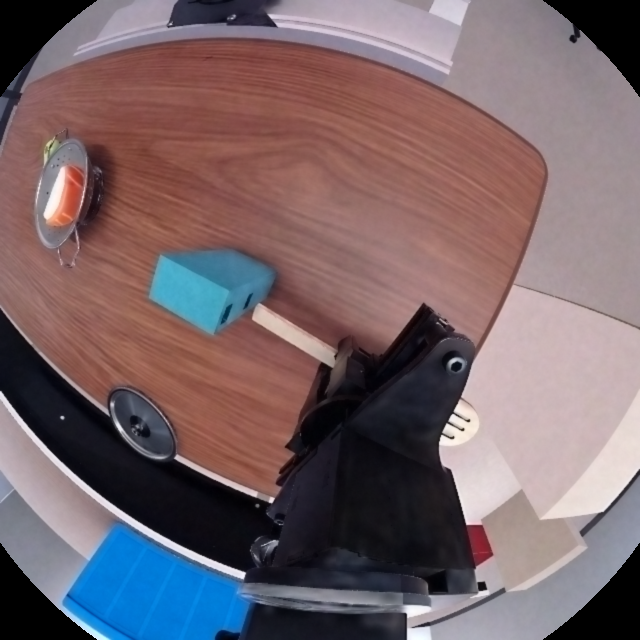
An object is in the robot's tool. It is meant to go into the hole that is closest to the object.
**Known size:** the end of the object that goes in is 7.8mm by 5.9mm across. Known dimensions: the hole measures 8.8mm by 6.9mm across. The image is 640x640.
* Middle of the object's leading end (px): (254, 310)
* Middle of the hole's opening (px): (248, 301)
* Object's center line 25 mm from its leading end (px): (298, 336)
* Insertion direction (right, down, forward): [-0.89, -0.45, -0.04]
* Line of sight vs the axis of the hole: 77 deg
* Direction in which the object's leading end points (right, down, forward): [-0.86, -0.51, -0.05]
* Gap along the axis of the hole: 6.0 mm
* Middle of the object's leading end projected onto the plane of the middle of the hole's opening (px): (243, 304)
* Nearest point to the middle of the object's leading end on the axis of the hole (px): (258, 306)
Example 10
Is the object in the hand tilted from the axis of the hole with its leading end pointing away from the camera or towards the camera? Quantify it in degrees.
1 deg towards
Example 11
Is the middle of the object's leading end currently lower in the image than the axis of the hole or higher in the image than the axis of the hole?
Lower
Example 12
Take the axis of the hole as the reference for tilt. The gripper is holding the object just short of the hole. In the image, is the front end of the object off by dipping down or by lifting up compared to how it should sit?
up
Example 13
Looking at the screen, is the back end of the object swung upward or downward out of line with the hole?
downward
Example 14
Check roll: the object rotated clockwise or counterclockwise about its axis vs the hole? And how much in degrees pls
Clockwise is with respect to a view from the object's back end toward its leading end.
Hard to tell from this view: probably between 10 deg clockwise and 20 deg counterclockwise. I'd look again from closer, or from another side.
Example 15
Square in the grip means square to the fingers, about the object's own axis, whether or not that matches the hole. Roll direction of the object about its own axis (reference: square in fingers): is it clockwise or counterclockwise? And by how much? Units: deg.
Unclear from this view: somewhere between 25 deg clockwise and 5 deg counterclockwise. I'd look again from closer, or from another side.
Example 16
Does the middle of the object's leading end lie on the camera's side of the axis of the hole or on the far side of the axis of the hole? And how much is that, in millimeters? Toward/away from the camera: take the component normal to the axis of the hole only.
Unclear from this view: probably between 10.0 mm to the camera's side and 0.0 mm. I'd look again from closer, or from another side.
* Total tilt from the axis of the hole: 4 deg
